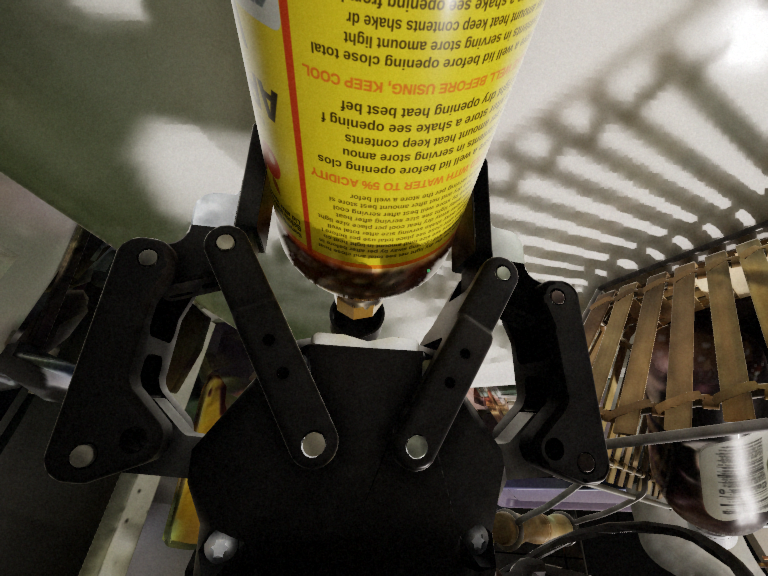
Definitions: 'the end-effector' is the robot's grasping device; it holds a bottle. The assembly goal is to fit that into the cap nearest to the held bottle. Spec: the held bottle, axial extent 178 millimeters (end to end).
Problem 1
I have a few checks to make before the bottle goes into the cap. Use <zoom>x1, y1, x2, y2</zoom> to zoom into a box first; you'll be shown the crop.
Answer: <zoom>270, 190, 470, 390</zoom>
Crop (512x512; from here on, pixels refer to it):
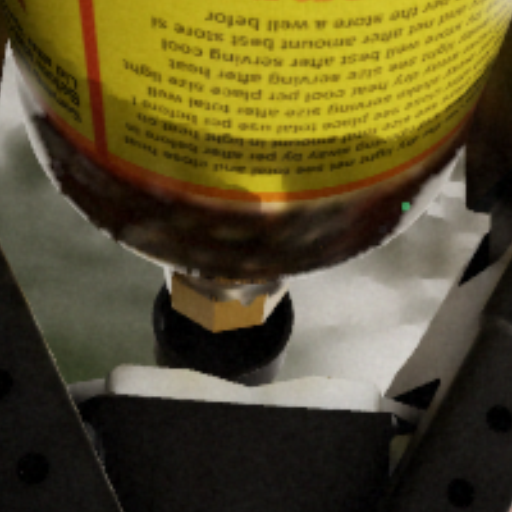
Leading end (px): [225, 278]
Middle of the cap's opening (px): [223, 313]
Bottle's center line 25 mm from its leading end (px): [230, 208]
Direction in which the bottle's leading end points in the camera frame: [-0.10, 0.54, 0.84]
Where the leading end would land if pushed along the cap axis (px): [222, 306]
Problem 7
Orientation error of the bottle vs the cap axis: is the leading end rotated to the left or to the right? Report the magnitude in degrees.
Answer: 1° right
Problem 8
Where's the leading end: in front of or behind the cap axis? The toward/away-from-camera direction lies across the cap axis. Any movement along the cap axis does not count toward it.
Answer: Behind
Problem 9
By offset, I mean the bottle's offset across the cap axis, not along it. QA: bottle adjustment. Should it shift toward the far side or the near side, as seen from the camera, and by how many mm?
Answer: Near side, 2 mm
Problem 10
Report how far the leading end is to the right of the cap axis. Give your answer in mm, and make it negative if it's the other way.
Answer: 0
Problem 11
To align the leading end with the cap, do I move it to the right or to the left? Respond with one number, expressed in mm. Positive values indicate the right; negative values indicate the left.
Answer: 0
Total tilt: 1°
